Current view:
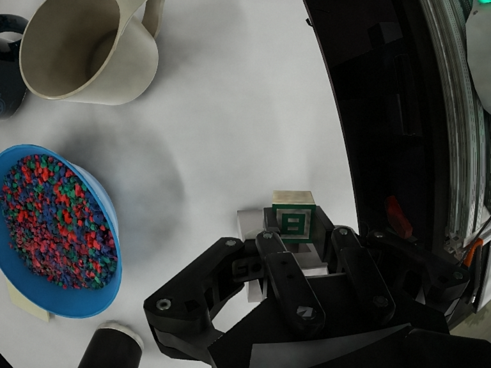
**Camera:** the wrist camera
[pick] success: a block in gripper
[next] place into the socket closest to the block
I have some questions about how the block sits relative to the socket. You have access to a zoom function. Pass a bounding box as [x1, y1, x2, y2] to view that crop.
[250, 200, 350, 300]
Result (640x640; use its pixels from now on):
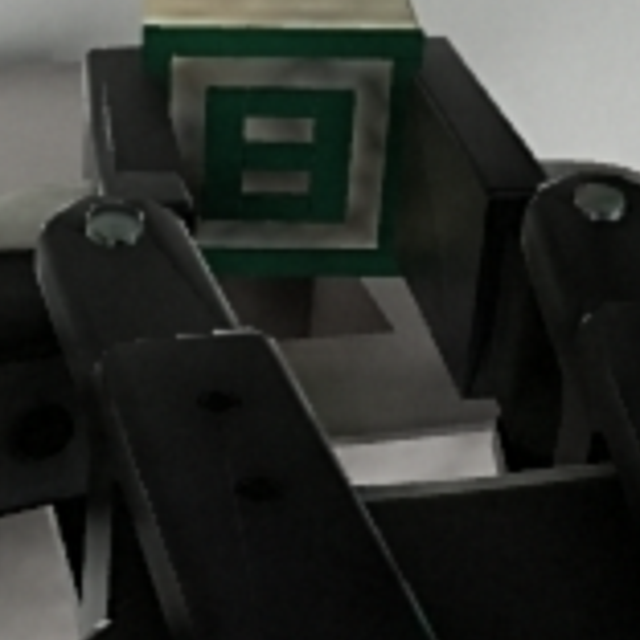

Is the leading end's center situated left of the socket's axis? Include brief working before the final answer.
Leading end at (264, 213), socket at (233, 280)
Gap along the axis ≈ 8.5 mm
Pushed straight in, it lands at (259, 280)
Its miss has a component of 25.5 px right
Scale that way ≈ 8.73 px/mm
Offset = 25.5 / 8.73 = 2.9 mm
Answer: no

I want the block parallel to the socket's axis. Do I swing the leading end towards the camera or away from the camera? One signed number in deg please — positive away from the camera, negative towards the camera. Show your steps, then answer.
If it were straight, the block would be seen about 65° from end-on
It's seen about 62° from end-on
Its rear end leans 65 - 62 = 3° towards the camera, so its leading end points away from the camera
Answer: -3

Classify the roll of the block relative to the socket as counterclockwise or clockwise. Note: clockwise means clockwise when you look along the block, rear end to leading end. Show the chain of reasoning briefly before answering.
Across its leading end, its midline runs from (140, 211) to (387, 214)
Matched to the socket, that would run from (142, 223) to (382, 202)
So it's rolled about 12° clockwise
Answer: clockwise

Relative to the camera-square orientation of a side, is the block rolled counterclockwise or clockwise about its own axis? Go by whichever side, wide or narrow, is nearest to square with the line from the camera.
counterclockwise

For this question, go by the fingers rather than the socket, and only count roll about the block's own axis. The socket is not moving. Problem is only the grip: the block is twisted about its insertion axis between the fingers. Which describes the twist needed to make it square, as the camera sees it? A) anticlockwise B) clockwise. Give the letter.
A
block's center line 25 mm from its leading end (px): (275, 7)
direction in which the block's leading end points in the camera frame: [0.02, 0.95, 0.30]
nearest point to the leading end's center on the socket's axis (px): (238, 213)
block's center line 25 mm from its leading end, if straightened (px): (279, 2)
